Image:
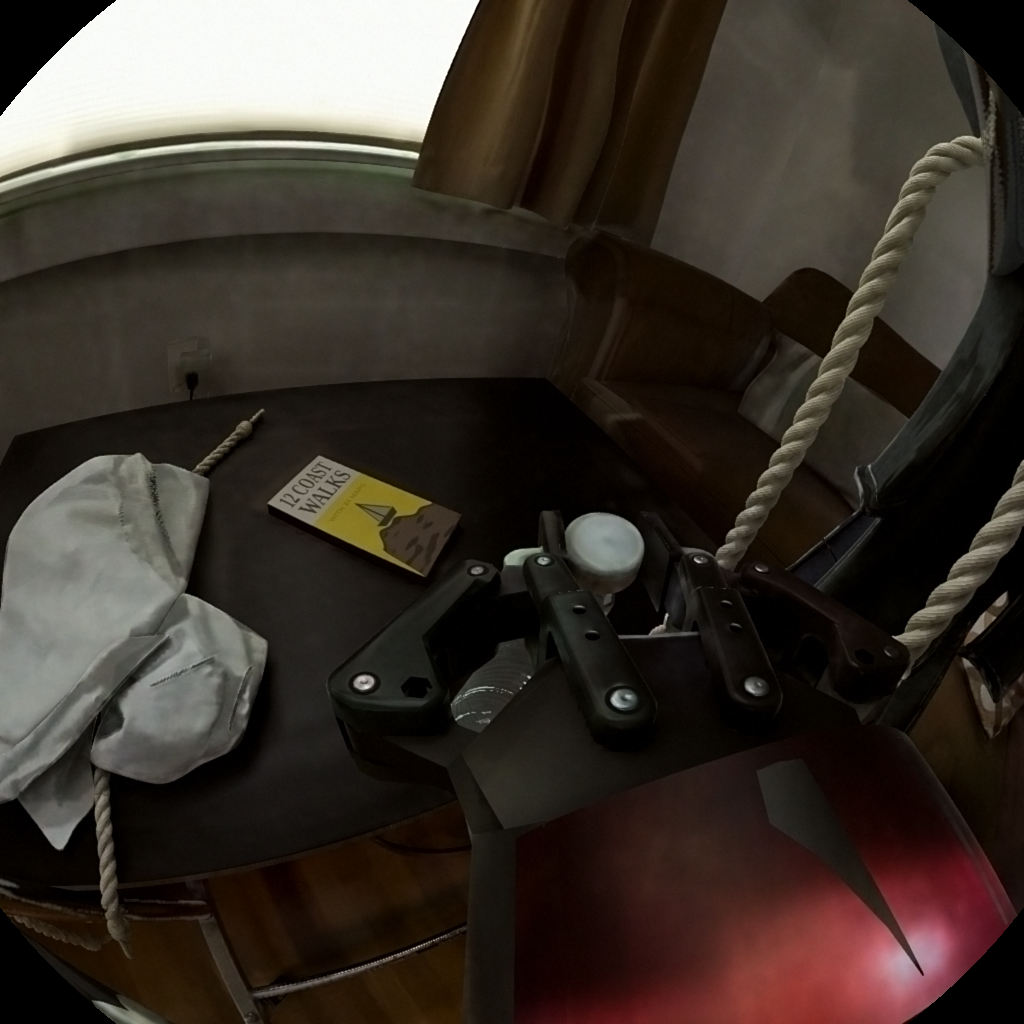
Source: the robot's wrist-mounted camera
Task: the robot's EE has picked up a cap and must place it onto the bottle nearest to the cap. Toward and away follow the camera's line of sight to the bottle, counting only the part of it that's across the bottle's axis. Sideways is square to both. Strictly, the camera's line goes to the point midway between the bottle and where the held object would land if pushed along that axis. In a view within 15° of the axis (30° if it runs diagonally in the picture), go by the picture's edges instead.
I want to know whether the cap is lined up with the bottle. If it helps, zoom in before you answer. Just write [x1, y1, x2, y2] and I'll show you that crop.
[530, 500, 680, 650]
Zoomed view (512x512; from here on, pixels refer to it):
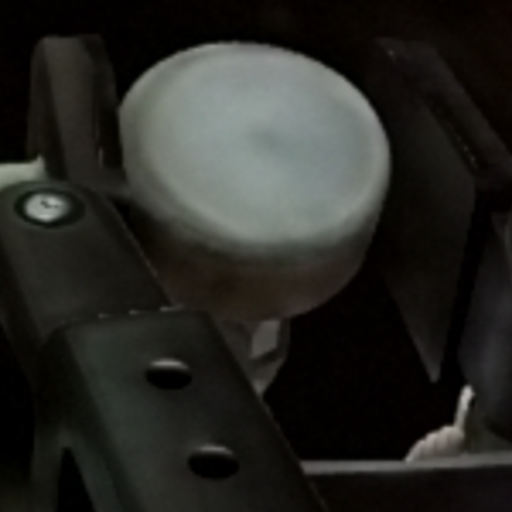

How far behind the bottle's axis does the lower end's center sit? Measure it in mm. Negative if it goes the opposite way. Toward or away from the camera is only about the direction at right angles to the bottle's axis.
4.9

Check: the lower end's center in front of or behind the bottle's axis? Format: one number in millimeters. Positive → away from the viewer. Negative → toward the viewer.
4.9

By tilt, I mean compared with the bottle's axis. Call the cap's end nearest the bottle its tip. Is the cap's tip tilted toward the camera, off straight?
No.

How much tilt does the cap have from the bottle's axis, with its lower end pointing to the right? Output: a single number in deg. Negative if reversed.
11

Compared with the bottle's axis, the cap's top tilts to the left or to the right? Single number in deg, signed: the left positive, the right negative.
11

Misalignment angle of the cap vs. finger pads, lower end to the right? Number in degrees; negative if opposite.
1

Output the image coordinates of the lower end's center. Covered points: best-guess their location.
x=238, y=209

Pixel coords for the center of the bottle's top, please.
x=197, y=291

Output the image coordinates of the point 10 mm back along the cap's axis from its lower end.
x=251, y=151

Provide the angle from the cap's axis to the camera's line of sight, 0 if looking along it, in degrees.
38°

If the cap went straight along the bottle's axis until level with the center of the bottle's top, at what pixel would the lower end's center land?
x=207, y=261
